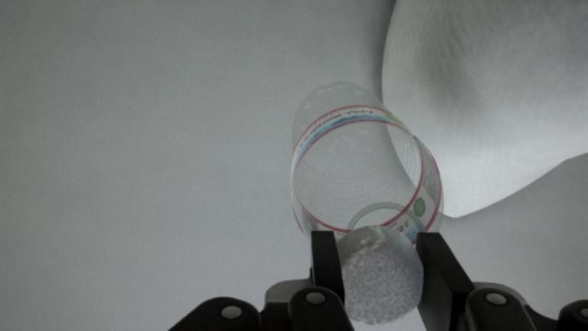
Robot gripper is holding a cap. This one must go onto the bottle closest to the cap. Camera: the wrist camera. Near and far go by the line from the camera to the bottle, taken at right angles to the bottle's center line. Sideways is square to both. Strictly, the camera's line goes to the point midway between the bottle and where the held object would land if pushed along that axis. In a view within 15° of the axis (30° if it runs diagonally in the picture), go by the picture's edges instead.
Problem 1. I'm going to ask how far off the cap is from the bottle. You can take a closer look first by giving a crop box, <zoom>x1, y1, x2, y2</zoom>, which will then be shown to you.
<zoom>300, 121, 510, 331</zoom>
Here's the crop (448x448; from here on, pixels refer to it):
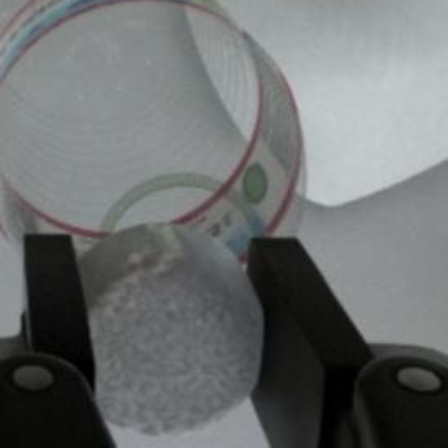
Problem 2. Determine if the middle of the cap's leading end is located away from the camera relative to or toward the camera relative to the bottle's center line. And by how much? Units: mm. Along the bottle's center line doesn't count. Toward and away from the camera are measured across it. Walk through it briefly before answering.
Leading end at (154, 312), bottle at (191, 283)
Gap along the axis ≈ 10.3 mm
Pushed straight on, it lands at (144, 281)
Its miss has a component of 17.2 px toward the camera
Scale that way ≈ 5.94 px/mm
Offset = 17.2 / 5.94 = 2.9 mm
Final answer: toward, 2.9 mm
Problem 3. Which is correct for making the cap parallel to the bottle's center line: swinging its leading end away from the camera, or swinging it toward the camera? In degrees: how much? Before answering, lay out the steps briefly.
If it were straight, the cap would be seen about 28° from end-on
It's seen about 28° from end-on
Its rear end leans 28 - 28 = 0°
Final answer: 0 degrees
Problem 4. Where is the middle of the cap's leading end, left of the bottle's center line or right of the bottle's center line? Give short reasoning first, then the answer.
Leading end at (154, 312), bottle at (191, 283)
Gap along the axis ≈ 10.3 mm
Pushed straight on, it lands at (144, 281)
Its miss has a component of 43.5 px left
Scale that way ≈ 6.58 px/mm
Offset = 43.5 / 6.58 = 6.6 mm
Final answer: left
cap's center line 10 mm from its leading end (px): (166, 346)
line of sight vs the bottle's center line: 28 degrees
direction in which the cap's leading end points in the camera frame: [-0.01, -0.27, 0.96]
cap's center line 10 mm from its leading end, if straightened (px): (165, 347)
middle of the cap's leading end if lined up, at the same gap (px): (204, 315)
